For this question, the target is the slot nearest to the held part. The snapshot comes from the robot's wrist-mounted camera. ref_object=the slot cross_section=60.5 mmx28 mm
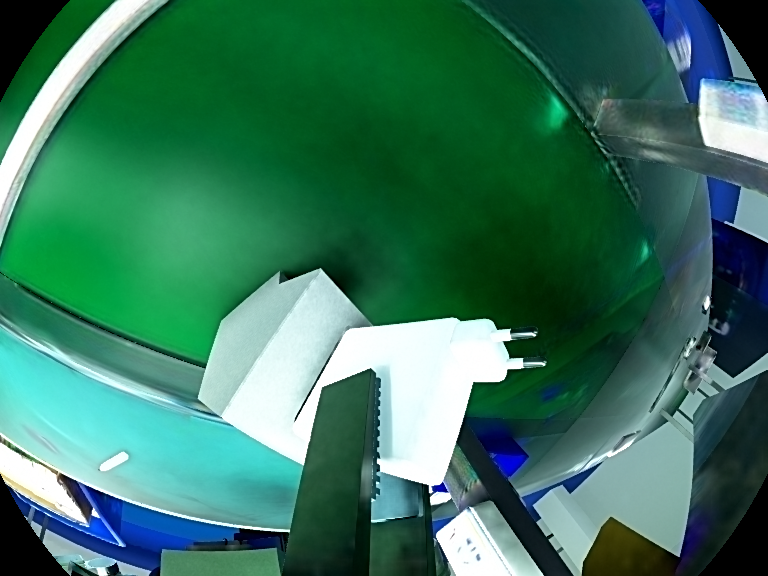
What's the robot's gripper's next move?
Move the held part 3 mm toward the top of the picture and 6 mm away from the viewer. Then slide it straight in.
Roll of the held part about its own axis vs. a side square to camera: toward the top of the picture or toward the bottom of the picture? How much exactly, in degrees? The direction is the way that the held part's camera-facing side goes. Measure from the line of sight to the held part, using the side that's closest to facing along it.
up, 25 deg
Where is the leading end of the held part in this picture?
(336, 389)
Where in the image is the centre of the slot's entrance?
(339, 385)
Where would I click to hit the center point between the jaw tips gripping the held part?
(374, 405)
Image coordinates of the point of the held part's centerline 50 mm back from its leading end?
(422, 398)
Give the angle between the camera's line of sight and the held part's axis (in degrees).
40 deg
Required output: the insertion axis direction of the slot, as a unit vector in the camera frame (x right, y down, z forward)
[-0.73, 0.17, 0.66]
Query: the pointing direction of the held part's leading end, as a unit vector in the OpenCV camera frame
[-0.75, 0.16, 0.64]
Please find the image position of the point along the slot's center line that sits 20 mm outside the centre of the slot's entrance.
(367, 388)
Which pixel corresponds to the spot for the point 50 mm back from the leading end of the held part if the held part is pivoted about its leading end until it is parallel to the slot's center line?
(420, 399)
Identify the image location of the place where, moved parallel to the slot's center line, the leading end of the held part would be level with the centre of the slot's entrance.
(330, 389)
